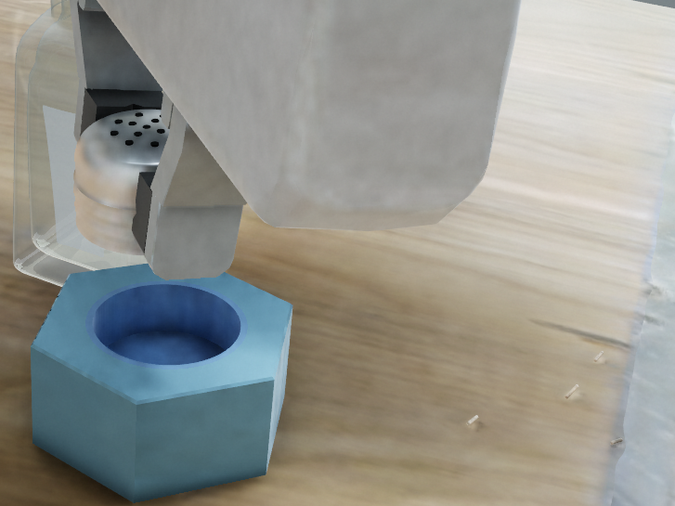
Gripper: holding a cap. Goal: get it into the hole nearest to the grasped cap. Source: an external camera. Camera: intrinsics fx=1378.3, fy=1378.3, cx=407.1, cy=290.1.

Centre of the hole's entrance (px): [167, 322]
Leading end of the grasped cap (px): [150, 216]
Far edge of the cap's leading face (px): [151, 180]
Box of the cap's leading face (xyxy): [75, 180, 223, 255]
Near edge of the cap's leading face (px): [148, 255]
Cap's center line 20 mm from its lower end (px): [147, 137]
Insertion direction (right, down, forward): [-0.12, 0.85, 0.52]
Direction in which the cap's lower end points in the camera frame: [-0.07, 0.83, 0.55]
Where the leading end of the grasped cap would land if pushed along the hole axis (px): [147, 309]
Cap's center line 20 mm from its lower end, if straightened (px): [152, 135]
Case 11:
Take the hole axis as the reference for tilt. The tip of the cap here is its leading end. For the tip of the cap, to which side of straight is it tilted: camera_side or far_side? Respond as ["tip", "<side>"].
["tip", "far_side"]
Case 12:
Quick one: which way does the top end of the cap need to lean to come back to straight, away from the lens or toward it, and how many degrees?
Away from the lens, 2°
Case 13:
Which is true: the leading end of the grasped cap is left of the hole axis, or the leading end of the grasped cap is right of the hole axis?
Left
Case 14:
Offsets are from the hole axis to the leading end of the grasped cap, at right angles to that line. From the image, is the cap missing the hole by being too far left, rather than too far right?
Yes
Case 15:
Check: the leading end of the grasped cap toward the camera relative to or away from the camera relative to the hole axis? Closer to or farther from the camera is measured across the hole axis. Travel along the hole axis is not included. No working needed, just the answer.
Away
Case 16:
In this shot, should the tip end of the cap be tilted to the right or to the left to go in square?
It should be tilted to the left.
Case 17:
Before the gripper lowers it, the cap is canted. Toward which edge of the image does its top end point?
Left
